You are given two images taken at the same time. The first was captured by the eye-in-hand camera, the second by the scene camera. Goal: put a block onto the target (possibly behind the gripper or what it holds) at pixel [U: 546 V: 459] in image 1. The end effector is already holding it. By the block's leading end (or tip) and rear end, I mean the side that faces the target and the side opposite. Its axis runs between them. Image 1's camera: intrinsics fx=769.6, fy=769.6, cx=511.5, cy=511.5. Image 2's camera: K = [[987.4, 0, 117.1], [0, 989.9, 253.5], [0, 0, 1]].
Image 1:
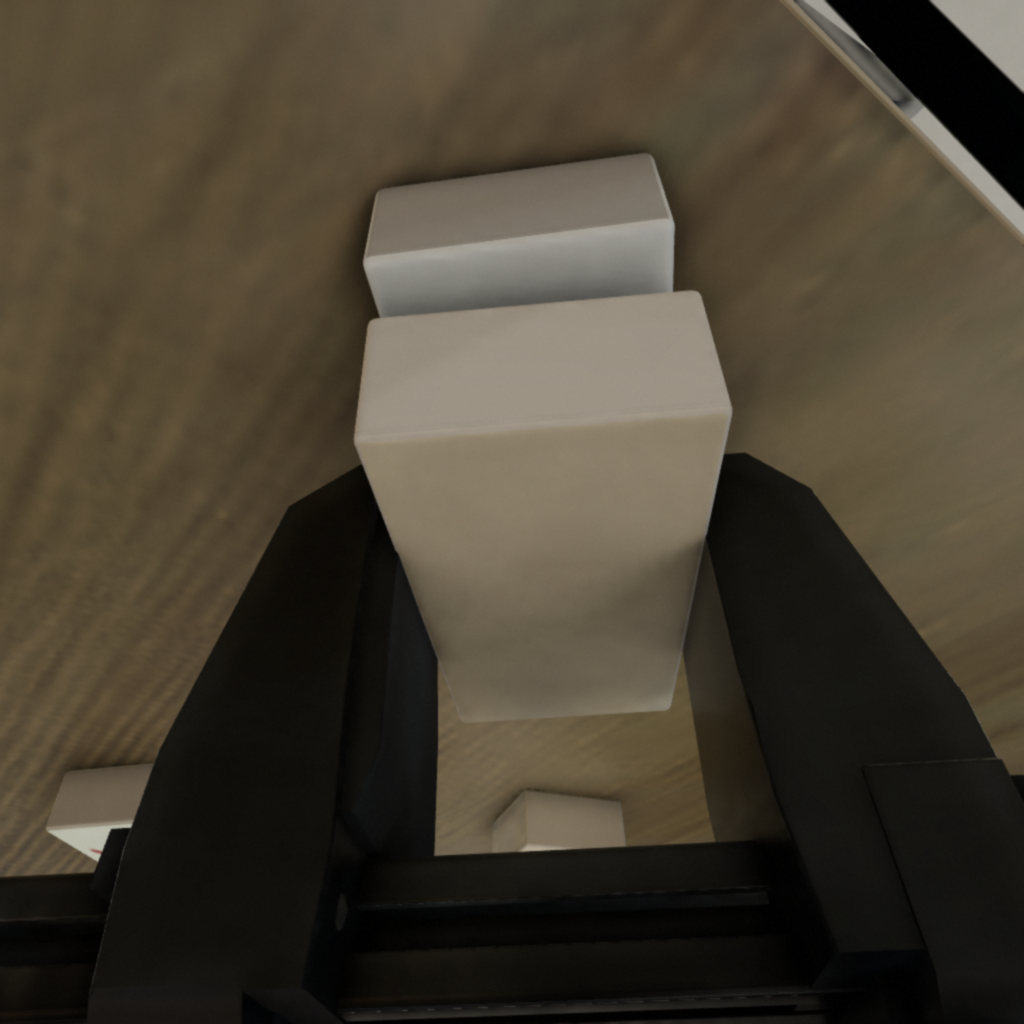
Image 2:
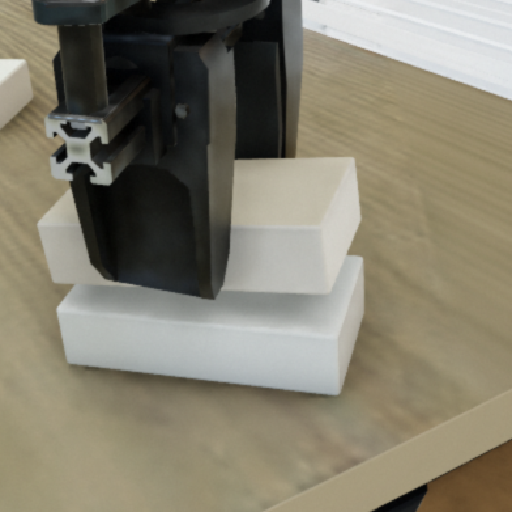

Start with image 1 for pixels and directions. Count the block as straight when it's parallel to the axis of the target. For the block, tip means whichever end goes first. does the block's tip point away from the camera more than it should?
no
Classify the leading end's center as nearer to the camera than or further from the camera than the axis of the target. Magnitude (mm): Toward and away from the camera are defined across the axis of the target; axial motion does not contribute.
0.5 mm further
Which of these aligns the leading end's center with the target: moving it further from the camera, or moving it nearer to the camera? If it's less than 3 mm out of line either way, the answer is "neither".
neither
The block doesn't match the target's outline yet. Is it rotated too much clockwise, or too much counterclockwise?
It's rotated too much clockwise.
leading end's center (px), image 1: (548, 504)
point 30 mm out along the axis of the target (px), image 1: (563, 675)
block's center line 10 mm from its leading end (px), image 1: (553, 576)
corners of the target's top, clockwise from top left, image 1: (357, 259), (678, 214), (667, 586), (468, 606)
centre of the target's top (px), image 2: (210, 281)
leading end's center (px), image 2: (205, 252)
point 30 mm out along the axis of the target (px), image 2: (196, 153)
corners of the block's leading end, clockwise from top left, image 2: (107, 218), (362, 220), (329, 296), (51, 284)
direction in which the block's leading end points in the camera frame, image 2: [0.21, 0.86, 0.46]
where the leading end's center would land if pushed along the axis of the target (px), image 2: (208, 280)
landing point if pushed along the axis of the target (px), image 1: (545, 462)
